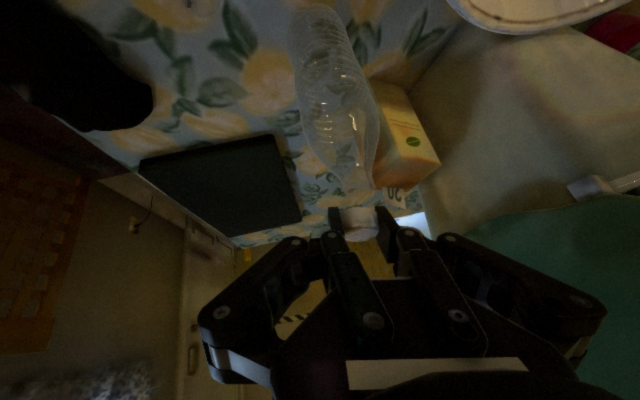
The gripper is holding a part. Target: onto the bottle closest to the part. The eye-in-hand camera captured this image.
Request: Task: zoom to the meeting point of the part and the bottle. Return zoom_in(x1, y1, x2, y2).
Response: zoom_in(310, 160, 410, 260)
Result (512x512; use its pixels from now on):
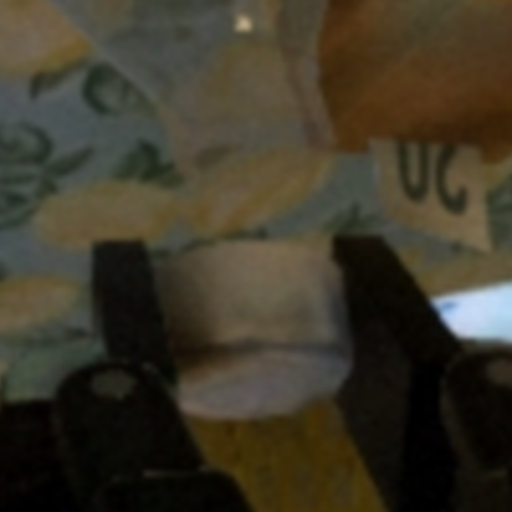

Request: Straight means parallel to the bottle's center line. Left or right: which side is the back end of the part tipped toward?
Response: Left

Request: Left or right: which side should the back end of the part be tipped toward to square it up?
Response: Right
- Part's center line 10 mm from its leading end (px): [245, 355]
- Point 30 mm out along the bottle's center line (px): [315, 354]
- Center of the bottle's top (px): [256, 156]
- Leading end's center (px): [237, 286]
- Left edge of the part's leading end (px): [133, 300]
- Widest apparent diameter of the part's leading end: 212 px
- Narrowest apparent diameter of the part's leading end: 91 px
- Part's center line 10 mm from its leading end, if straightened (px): [256, 355]
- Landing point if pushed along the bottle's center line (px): [205, 168]

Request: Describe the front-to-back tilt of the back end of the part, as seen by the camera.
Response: Leaning toward the camera

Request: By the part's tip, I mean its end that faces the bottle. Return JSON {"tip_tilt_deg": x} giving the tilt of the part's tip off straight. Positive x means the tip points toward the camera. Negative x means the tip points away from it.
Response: {"tip_tilt_deg": -5}
